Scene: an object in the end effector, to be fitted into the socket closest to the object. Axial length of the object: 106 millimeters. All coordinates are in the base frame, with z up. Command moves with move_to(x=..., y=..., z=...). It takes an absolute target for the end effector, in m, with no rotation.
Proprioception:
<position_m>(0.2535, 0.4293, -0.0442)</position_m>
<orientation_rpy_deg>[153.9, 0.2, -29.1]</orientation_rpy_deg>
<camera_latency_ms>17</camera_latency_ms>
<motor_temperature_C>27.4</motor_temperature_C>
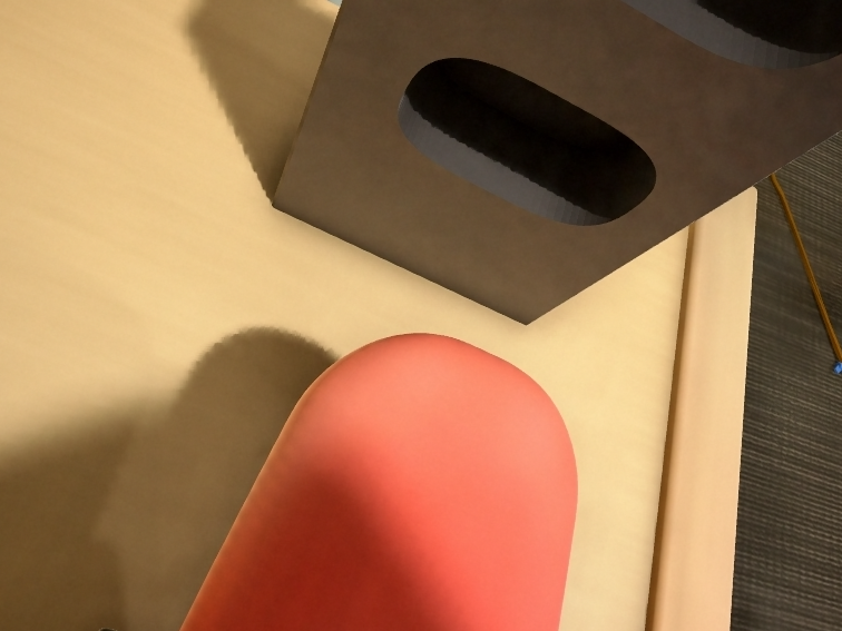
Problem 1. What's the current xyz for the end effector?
(0.2535, 0.4293, -0.0442)
